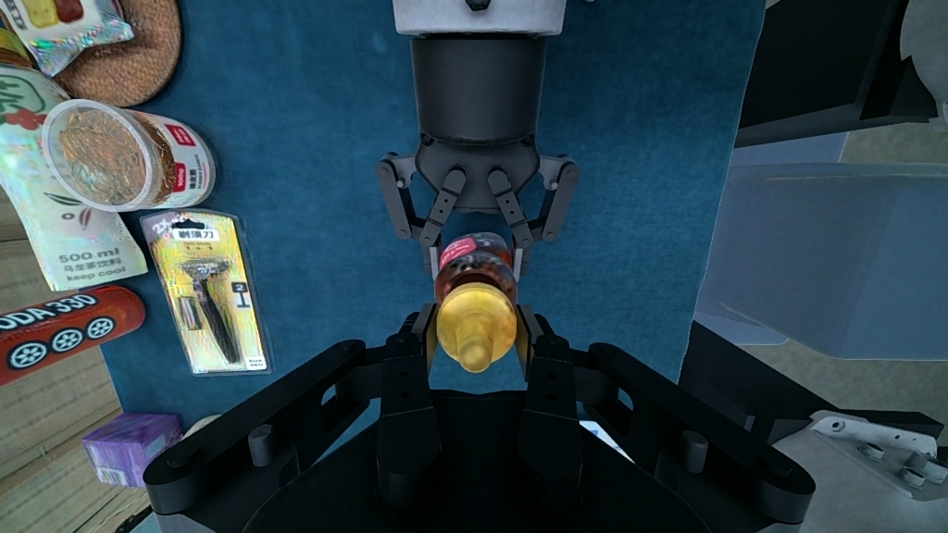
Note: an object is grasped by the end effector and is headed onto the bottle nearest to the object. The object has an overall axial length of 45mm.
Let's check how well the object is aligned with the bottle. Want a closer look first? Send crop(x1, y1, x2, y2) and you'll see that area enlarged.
crop(350, 240, 540, 430)
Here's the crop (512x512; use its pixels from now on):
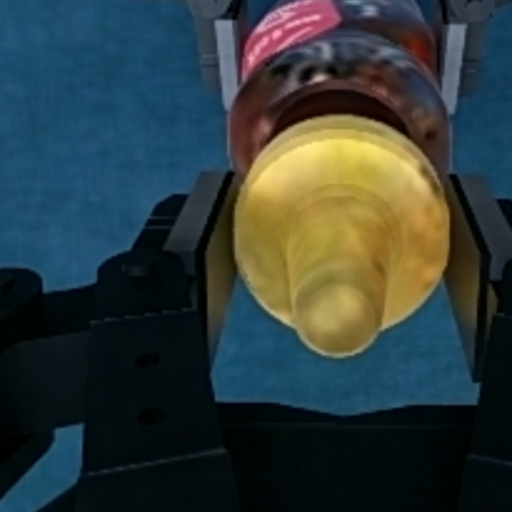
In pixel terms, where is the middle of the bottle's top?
(339, 176)
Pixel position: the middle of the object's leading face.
(341, 213)
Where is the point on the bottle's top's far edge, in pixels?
(338, 248)
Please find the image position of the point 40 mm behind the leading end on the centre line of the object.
(340, 293)
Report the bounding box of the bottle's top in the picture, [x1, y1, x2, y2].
[259, 100, 418, 248]
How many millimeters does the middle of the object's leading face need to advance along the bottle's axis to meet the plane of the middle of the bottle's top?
19.2 mm
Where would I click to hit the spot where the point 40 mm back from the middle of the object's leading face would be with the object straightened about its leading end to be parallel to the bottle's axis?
(341, 324)
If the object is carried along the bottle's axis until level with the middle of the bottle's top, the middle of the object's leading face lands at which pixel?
(341, 176)
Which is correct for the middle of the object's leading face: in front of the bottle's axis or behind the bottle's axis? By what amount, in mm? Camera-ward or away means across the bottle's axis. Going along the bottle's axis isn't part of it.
Behind, 0.1 mm
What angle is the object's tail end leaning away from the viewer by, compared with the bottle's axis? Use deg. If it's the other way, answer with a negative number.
-7.5
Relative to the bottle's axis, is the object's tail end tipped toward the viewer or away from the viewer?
Toward
